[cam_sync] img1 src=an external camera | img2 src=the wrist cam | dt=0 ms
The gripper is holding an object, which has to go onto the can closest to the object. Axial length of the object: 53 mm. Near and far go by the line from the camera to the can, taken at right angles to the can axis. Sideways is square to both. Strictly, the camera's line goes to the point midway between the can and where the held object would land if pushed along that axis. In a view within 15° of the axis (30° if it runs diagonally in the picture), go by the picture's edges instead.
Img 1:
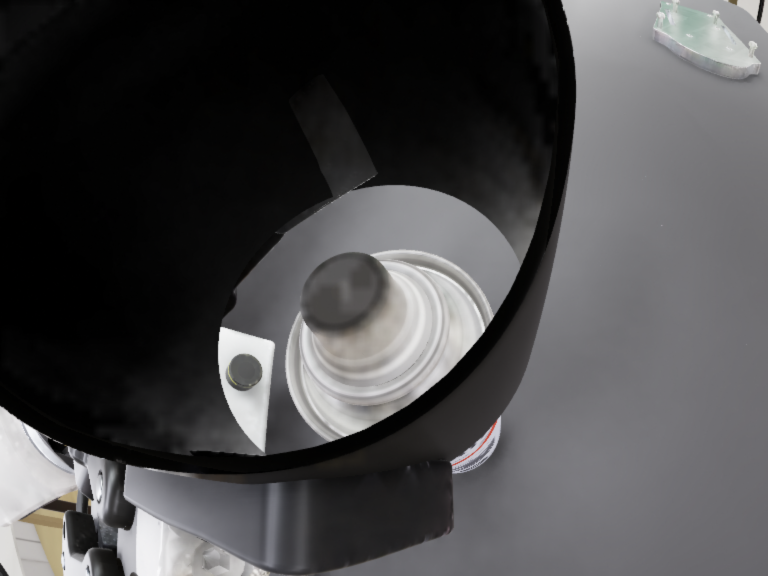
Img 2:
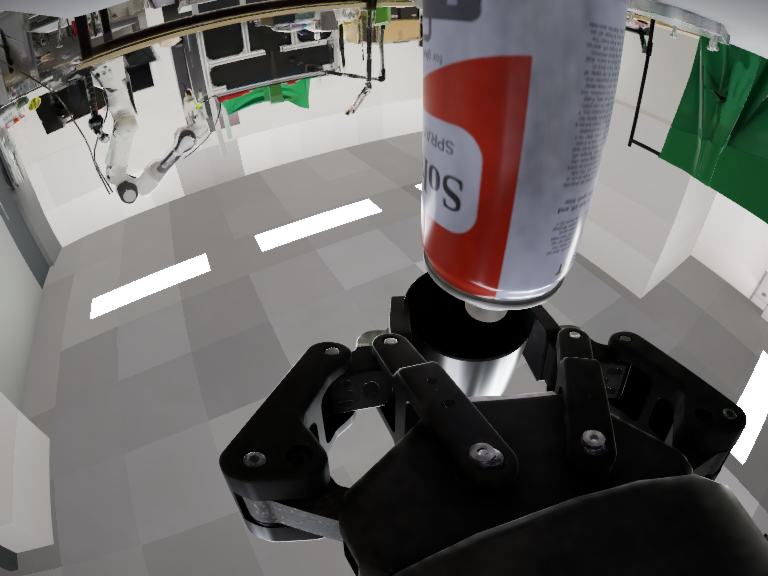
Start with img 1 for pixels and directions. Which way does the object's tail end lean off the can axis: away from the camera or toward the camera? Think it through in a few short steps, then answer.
If it were straight, the object would be seen about 35° from end-on
It's seen about 34° from end-on
Its tail end leans 35 - 34 = 1° toward the camera, so its leading end points away from the camera
Final answer: toward
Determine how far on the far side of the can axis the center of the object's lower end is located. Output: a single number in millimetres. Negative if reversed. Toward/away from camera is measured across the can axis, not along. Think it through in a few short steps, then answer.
Img 1: leading end at (354, 307), can at (340, 289)
Img 2: leading end at (469, 306), can at (486, 307)
Let g be the gap along the axis, d the offset away from img 1's camera, and s the offset to the right in img 1
s ≈ -0.1 mm
In img 1 it looks -3.4 mm out along the axis: 0.63 g + 0.78 d = -3.4
In img 2 it looks -6.5 mm across the axis (right is positive): 0.96 d + 0.28 s = -6.5
Solving: g = 3.0 mm, d = -6.7 mm
Final answer: -6.7
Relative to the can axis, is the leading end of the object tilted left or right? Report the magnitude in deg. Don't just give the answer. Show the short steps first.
Leading end at (354, 307)
30 mm back along its center line: (246, 154)
If it were straight, that would be at (237, 156)
The difference has a component of 8.3 px right
At about 11.05 px/mm, that's 8.3 / 11.05 = 0.8 mm
Its tail end leans asin(0.8 / 30) = 2° that way, so its leading end points left
Final answer: left, 2°
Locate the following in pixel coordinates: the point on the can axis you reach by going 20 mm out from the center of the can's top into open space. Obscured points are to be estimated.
(280, 212)
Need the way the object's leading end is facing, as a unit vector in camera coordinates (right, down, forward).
[0.26, 0.49, 0.83]
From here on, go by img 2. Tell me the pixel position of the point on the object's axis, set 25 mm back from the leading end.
(462, 345)
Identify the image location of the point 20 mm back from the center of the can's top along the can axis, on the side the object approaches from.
(479, 341)
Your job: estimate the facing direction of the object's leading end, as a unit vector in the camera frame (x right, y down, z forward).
[-0.03, -0.72, -0.69]
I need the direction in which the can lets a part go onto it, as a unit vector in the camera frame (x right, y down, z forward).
[-0.03, -0.75, -0.66]
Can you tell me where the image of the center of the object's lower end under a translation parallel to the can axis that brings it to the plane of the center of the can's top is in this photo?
(470, 301)
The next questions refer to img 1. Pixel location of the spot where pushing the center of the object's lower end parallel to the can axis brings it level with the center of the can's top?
(361, 315)
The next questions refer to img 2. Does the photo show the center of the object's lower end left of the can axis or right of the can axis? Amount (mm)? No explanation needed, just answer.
left, 6.5 mm
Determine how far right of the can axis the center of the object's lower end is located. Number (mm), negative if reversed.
-6.5
